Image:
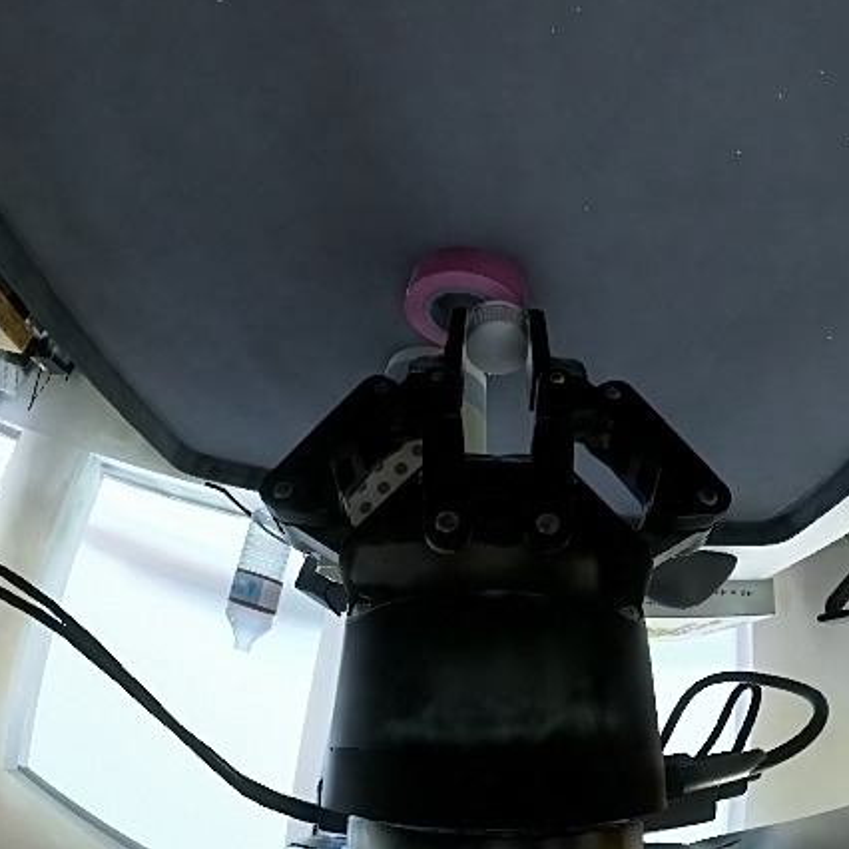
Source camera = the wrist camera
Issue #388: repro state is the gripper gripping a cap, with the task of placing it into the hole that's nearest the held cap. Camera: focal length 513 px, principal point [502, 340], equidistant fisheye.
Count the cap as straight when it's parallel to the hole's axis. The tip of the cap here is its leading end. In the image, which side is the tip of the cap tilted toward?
Left

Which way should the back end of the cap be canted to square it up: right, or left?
It should be canted left.

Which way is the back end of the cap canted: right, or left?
It's canted right.

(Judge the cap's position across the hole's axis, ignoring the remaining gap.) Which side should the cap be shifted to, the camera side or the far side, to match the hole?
The far side, 2 mm.

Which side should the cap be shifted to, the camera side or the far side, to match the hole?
The far side, 2 mm.

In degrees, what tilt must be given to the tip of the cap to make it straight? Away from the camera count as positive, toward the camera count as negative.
-20°

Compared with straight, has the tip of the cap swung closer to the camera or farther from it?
farther

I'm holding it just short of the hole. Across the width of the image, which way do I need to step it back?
To the left.

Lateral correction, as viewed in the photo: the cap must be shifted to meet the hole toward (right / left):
Left
